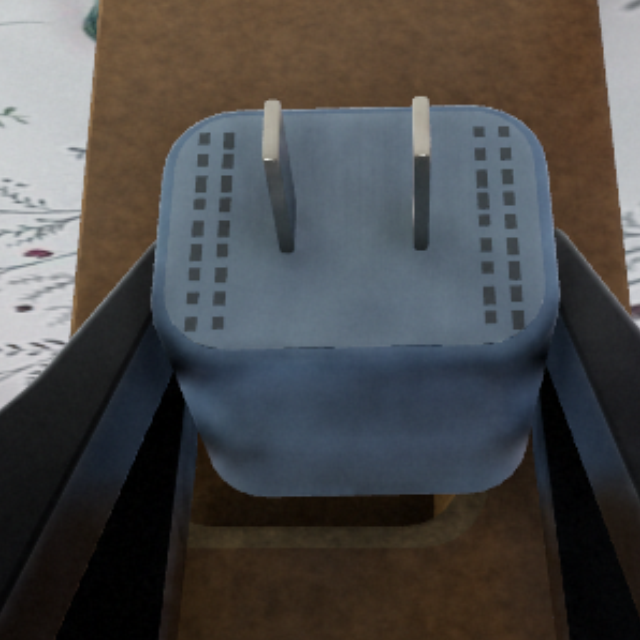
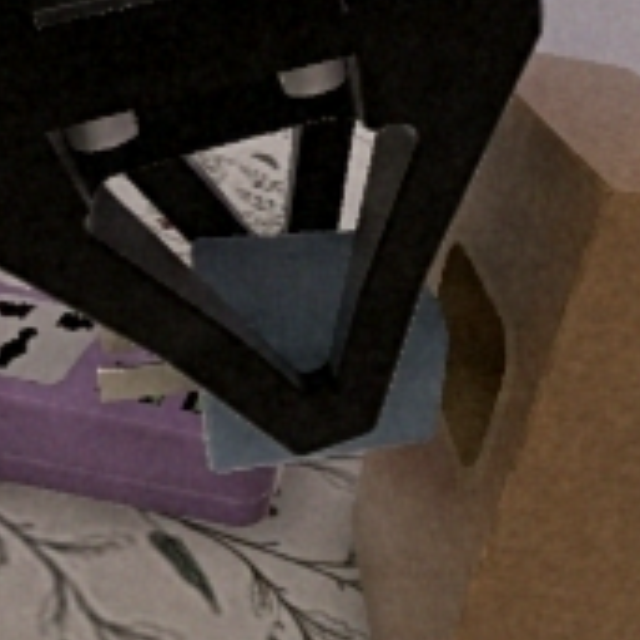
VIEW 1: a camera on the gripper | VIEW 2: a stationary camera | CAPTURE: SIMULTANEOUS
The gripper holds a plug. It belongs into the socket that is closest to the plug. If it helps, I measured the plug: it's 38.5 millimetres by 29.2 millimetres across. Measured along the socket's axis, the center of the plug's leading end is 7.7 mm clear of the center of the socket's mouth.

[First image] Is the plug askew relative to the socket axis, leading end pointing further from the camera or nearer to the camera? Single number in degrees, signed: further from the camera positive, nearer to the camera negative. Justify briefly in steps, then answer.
If it were straight, the plug would be seen about 18° from end-on
It's seen about 24° from end-on
Its back end leans 24 - 18 = 6° further from the camera, so its leading end points nearer to the camera
Answer: -6
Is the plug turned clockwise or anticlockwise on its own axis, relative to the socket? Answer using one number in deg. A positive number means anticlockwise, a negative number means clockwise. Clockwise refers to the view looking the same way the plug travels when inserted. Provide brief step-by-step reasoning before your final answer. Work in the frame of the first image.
Across its leading end, its midline runs from [213, 389] to [521, 383]
Matched to the socket, that would run from [213, 390] to [521, 382]
So it's rolled about 1° clockwise
Answer: -1
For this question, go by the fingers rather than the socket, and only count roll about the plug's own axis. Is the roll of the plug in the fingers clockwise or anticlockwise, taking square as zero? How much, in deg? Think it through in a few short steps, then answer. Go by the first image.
Across its leading end, its midline runs from [213, 389] to [521, 383]
Square in the fingers, that would run from [213, 389] to [521, 383]
So it's rolled about 0°
Answer: 0 degrees
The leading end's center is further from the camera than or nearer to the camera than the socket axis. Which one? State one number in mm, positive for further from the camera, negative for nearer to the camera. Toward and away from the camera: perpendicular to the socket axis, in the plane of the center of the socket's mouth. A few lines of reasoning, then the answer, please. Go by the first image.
The first image: leading end at [367, 386], socket at [308, 410]
The second image: leading end at [412, 329], socket at [460, 348]
Let g be the gap along the axis, d the offset away from the first image's camera, and s the offset to the right in the first image
s ≈ 6.7 mm
In the first image it looks 3.7 mm out along the axis: 0.28 g + 0.96 d - 0.07 s = 3.7
In the second image it looks 9.4 mm out along the axis: 0.94 g + 0.24 d + 0.24 s = 9.4
Solving: g = 7.8 mm, d = 2.1 mm
Answer: 2.1
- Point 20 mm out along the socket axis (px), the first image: [314, 361]
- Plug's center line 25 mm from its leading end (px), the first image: [359, 292]
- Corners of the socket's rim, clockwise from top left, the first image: [161, 300], [454, 304], [464, 526], [148, 526]
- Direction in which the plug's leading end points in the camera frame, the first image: [0.02, 0.49, 0.87]
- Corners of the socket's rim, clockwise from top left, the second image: [453, 228], [514, 343], [469, 487], [421, 352]
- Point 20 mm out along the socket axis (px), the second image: [354, 343]
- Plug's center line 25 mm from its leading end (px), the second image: [280, 342]
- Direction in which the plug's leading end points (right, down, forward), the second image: [0.94, -0.07, 0.33]
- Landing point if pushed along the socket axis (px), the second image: [450, 331]
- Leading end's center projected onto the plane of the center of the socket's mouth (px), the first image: [362, 403]
